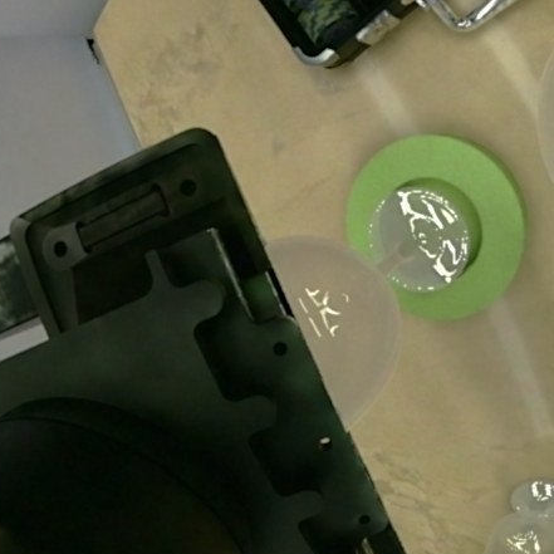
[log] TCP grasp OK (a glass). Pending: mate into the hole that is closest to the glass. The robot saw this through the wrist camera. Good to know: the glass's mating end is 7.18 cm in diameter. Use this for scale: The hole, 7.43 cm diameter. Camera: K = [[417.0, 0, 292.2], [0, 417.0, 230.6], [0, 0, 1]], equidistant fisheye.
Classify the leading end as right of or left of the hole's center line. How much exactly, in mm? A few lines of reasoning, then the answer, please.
Leading end at (417, 240), hole at (428, 232)
Gap along the axis ≈ 7.1 mm
Pushed straight in, it lands at (421, 237)
Its miss has a component of 7.2 px left
Scale that way ≈ 1.4 px/mm
Offset = 7.2 / 1.4 = 5.1 mm
Final answer: Left, 5.1 mm

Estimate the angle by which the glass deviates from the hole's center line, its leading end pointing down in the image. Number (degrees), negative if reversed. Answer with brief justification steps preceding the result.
Leading end at (417, 240)
50 mm back along its center line: (389, 264)
If it were straight, that would be at (387, 262)
The difference has a component of 0.7 px down in the image
At about 1.67 px/mm, that's 0.7 / 1.67 = 0.4 mm
Its rear end leans asin(0.4 / 50) = 0° that way
Final answer: 0

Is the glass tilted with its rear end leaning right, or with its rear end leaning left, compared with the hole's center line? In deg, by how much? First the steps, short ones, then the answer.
Leading end at (417, 240)
50 mm back along its center line: (389, 264)
If it were straight, that would be at (387, 262)
The difference has a component of 2.0 px right
At about 1.66 px/mm, that's 2.0 / 1.66 = 1.2 mm
Its rear end leans asin(1.2 / 50) = 1° that way, so its leading end points left
Final answer: Right, 1°

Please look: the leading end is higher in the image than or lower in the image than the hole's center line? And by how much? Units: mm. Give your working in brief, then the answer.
Leading end at (417, 240), hole at (428, 232)
Gap along the axis ≈ 7.1 mm
Pushed straight in, it lands at (421, 237)
Its miss has a component of 6.6 px down in the image
Scale that way ≈ 1.42 px/mm
Offset = 6.6 / 1.42 = 4.6 mm
Final answer: Lower, 4.6 mm
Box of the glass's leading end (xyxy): [369, 186, 469, 290]
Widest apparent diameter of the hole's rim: 110 px
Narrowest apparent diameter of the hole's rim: 100 px
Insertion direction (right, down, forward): [0.59, -0.24, 0.77]
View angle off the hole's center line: 23°
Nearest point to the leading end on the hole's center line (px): (425, 234)
